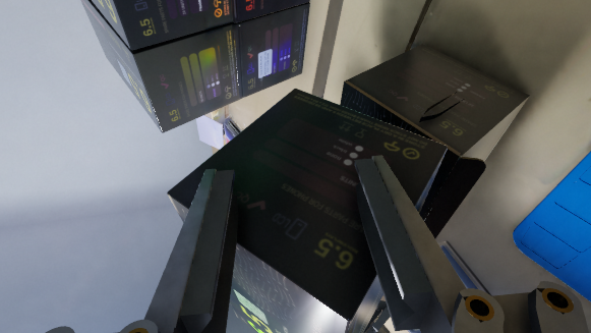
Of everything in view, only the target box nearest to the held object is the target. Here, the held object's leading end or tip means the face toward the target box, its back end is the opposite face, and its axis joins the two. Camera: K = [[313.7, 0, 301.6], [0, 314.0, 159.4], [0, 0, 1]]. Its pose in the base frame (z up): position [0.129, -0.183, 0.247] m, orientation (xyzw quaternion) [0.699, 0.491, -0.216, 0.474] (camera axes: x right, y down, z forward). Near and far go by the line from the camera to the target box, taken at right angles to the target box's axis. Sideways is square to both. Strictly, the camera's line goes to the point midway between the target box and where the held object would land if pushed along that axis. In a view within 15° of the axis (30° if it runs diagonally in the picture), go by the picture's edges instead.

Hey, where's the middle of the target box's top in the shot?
(369, 194)
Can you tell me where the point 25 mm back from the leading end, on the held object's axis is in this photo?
(333, 227)
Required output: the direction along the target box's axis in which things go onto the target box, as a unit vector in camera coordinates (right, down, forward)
[0.77, -0.45, 0.46]
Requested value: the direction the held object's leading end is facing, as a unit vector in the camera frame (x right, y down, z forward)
[0.57, -0.61, 0.55]
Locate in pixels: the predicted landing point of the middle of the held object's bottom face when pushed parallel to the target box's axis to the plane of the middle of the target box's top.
(375, 185)
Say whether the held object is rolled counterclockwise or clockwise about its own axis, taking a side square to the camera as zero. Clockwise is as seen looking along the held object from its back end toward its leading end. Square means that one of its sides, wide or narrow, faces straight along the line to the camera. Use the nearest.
Counterclockwise
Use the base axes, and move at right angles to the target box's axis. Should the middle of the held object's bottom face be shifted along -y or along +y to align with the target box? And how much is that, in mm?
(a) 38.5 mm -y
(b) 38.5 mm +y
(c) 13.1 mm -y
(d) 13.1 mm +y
c
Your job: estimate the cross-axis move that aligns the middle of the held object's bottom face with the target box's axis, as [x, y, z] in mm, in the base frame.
[8.9, -13.1, 0.0]
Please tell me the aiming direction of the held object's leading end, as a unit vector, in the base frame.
[-0.21, -0.16, -0.96]
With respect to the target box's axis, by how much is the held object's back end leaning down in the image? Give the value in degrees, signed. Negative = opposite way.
14.8
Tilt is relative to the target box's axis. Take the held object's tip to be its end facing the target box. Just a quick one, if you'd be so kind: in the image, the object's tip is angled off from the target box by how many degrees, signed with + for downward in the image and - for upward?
-14.8°
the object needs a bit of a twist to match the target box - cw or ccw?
cw
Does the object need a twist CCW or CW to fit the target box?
It needs a 3.5° twist CW.
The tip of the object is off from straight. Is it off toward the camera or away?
away
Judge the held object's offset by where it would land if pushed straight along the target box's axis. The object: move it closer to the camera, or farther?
Farther
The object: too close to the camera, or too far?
Too close
